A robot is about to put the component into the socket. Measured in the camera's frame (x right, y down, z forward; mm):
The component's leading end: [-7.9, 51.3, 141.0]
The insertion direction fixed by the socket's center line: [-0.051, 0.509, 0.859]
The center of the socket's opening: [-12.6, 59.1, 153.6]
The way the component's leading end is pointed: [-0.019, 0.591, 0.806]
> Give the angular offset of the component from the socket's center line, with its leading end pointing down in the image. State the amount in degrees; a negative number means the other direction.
5.6

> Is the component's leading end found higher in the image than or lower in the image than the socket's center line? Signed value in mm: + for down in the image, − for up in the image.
-0.3

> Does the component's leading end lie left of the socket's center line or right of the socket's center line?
right

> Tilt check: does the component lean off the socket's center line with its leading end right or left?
right
